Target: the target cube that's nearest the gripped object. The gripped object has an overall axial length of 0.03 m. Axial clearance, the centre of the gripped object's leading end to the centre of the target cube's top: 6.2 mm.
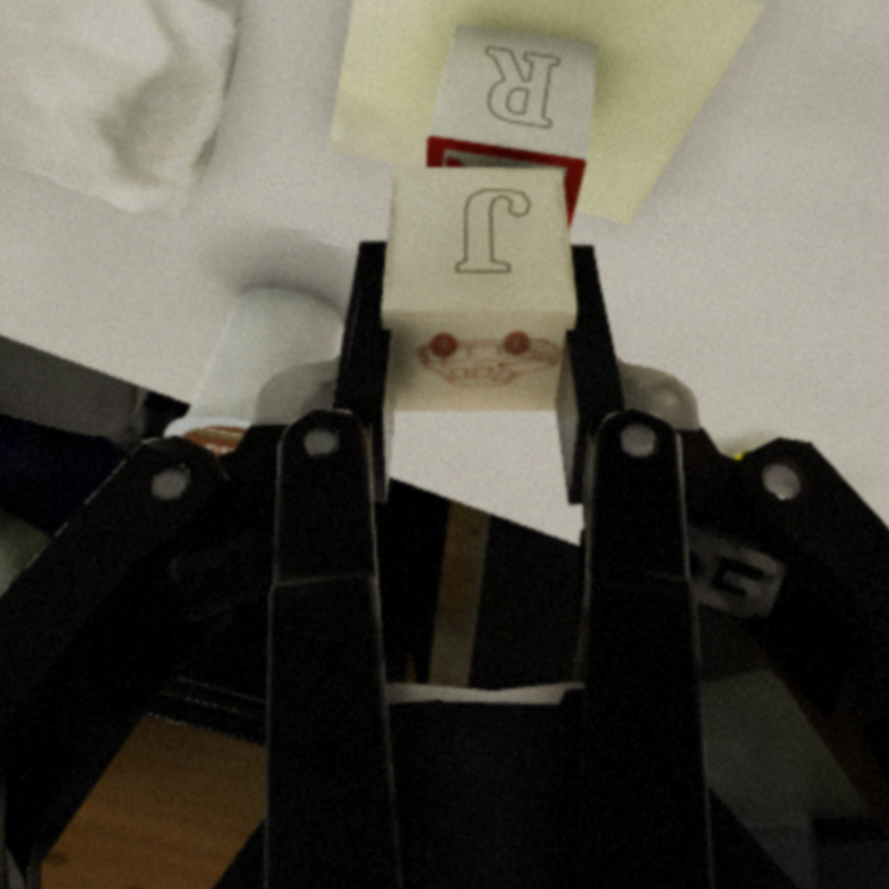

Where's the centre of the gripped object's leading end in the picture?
[475, 220]
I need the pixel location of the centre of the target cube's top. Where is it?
[500, 195]
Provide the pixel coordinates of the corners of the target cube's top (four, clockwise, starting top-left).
[426, 133], [588, 159], [566, 251], [422, 227]
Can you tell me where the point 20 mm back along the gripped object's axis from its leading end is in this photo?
[476, 309]
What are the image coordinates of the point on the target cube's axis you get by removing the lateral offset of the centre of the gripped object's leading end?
[495, 222]
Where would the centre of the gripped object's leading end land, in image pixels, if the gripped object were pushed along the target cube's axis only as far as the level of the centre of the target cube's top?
[480, 194]
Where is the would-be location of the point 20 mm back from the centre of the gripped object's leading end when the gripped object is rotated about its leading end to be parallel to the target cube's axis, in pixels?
[458, 315]
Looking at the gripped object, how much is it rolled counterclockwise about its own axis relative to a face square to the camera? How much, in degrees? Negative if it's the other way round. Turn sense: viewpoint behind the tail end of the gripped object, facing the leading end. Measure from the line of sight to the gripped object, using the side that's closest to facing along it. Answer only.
-2
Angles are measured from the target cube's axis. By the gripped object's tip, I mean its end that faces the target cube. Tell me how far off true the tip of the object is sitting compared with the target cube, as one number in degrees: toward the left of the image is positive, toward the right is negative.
9°
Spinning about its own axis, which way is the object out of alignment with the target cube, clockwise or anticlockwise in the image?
It's out anticlockwise.
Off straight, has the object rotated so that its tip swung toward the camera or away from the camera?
Away from the camera
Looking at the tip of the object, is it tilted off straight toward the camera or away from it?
Away
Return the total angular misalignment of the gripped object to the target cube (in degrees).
11°
